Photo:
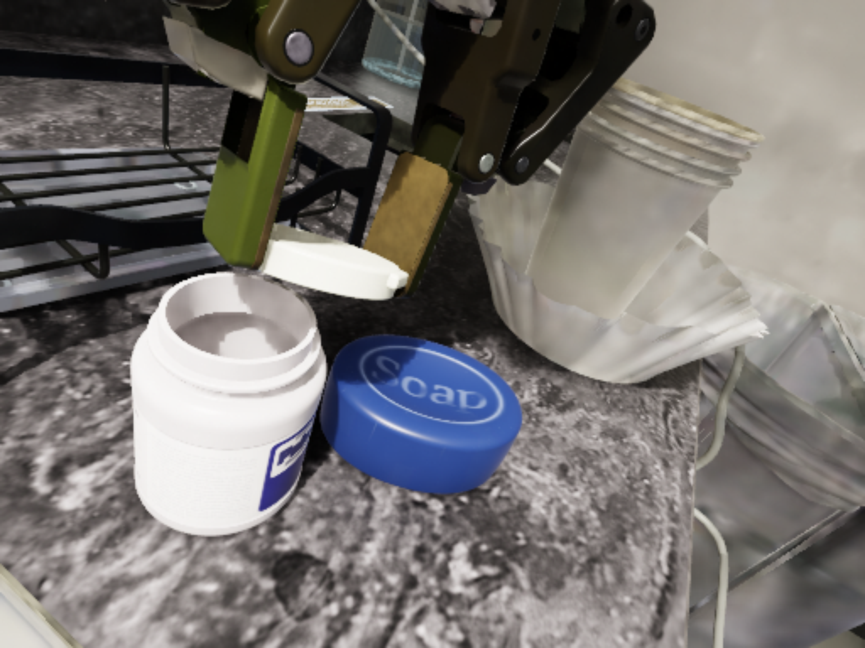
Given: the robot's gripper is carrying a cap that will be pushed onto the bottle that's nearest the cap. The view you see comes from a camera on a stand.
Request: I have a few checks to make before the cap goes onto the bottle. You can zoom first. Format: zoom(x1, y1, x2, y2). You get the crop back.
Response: zoom(50, 30, 560, 540)
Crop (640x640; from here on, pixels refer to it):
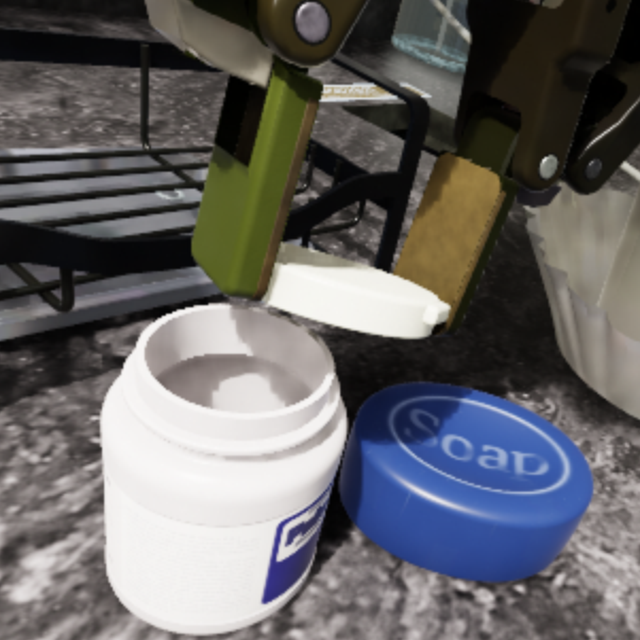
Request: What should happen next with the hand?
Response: Swing the cap's tail end 5° left and 21° closer to the camera, pivoting on its lower end. Move the cap 0.0154 m left and 0.0074 m closer to the camera. Then push it straight on.
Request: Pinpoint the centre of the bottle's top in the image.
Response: (241, 355)
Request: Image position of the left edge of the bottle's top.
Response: (137, 339)
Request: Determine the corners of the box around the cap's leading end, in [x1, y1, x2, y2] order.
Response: [220, 270, 430, 339]
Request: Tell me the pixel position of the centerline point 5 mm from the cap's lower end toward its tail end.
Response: (337, 280)
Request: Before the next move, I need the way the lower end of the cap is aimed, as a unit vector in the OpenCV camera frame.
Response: [-0.31, 0.93, 0.20]
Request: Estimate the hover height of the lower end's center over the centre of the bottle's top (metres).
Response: 0.0113 m
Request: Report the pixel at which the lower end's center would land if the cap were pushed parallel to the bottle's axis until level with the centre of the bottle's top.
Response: (321, 346)
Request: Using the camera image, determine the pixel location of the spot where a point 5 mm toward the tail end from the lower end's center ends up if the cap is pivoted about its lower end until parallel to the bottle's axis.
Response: (335, 282)
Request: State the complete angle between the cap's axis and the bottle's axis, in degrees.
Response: 22°
